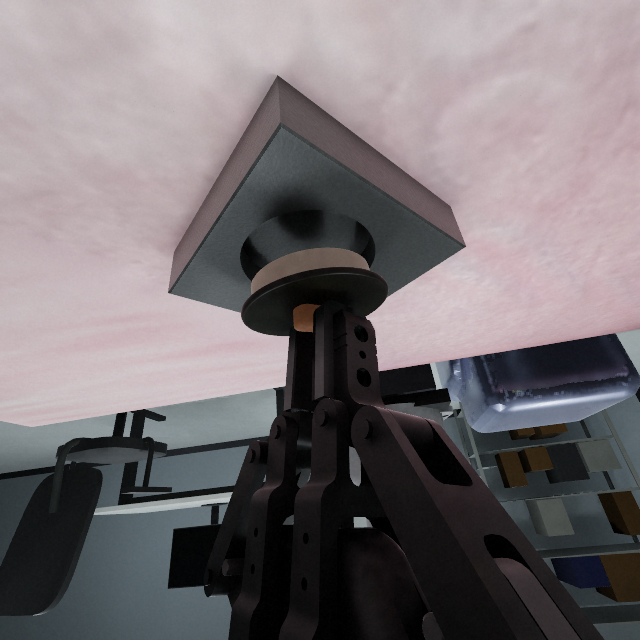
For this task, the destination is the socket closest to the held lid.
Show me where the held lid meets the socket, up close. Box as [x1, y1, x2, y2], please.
[180, 60, 450, 330]
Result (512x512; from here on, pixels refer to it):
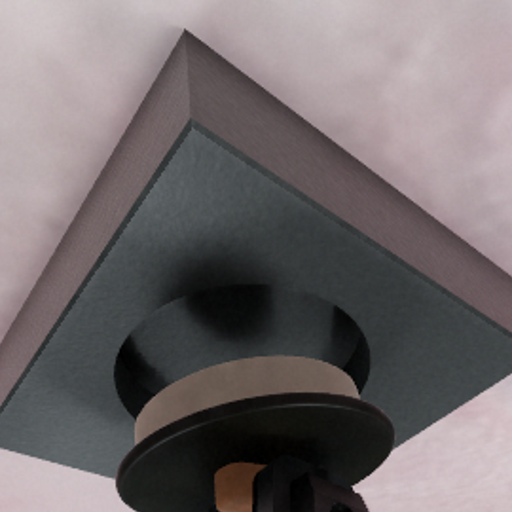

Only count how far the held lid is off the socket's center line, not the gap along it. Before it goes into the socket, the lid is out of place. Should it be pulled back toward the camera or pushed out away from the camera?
Pushed out

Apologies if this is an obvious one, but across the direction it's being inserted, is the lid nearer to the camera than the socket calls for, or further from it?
nearer

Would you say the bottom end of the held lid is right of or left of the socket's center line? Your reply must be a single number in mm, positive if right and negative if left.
-0.1

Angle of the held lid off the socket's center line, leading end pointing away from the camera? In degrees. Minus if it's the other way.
-9

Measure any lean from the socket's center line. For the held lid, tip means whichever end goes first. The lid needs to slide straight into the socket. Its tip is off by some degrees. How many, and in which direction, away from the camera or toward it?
9 degrees, toward the camera.
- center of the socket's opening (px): [244, 381]
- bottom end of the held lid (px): [247, 418]
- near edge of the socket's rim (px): [234, 284]
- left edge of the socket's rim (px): [117, 393]
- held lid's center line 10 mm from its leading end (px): [255, 459]
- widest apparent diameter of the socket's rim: 257 px
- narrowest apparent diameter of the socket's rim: 166 px
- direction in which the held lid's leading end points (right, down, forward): [-0.19, -0.92, 0.35]
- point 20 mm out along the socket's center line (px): [250, 451]
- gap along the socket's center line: 15.8 mm
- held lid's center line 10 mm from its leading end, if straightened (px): [250, 456]
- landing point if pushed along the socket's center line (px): [241, 362]
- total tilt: 10°
